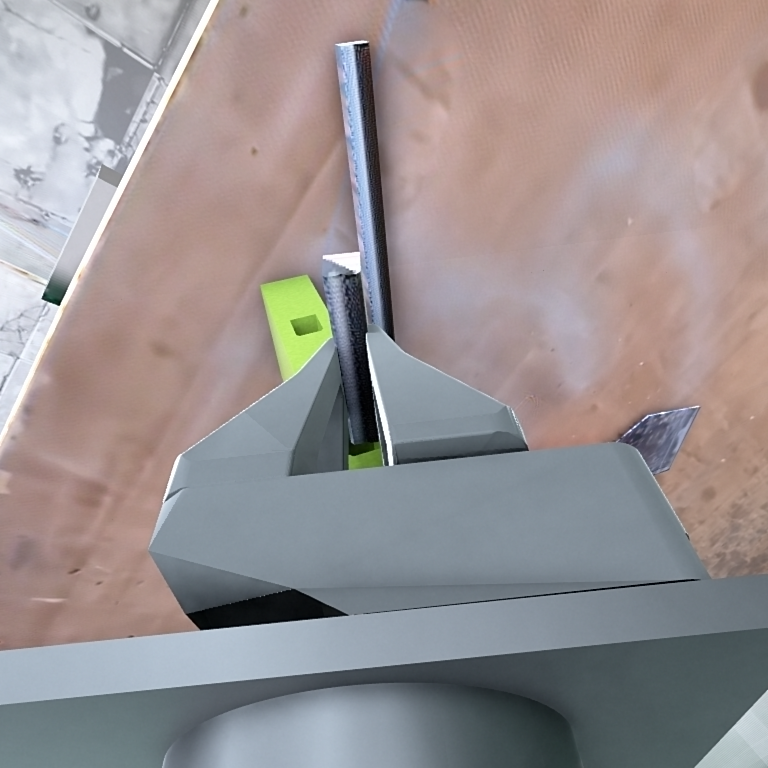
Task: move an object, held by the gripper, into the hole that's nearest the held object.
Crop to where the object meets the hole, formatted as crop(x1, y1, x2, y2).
crop(290, 290, 490, 490)
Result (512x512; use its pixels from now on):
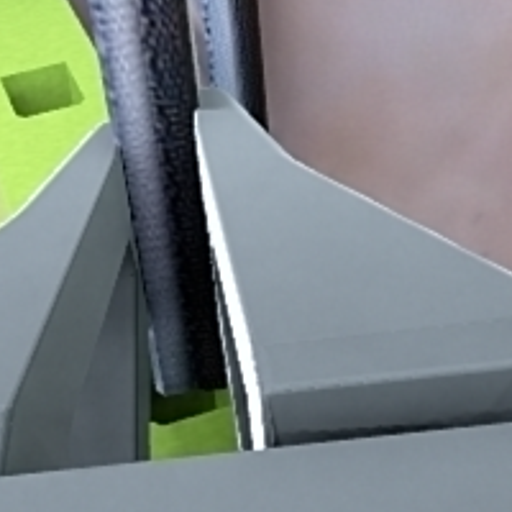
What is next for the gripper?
Roll the object 16 degrees counterclockwise, as seen from its tail end. Shift the object 1.8 mm left and 1.5 mm towards the camera. Then slide it straight in.
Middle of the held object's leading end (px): (193, 358)
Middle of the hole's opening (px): (181, 376)
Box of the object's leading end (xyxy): [155, 322, 234, 396]
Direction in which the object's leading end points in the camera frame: [0.08, 0.78, 0.62]
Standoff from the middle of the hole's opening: 1.2 mm
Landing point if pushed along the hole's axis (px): (194, 365)
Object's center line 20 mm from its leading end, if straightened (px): (176, 226)
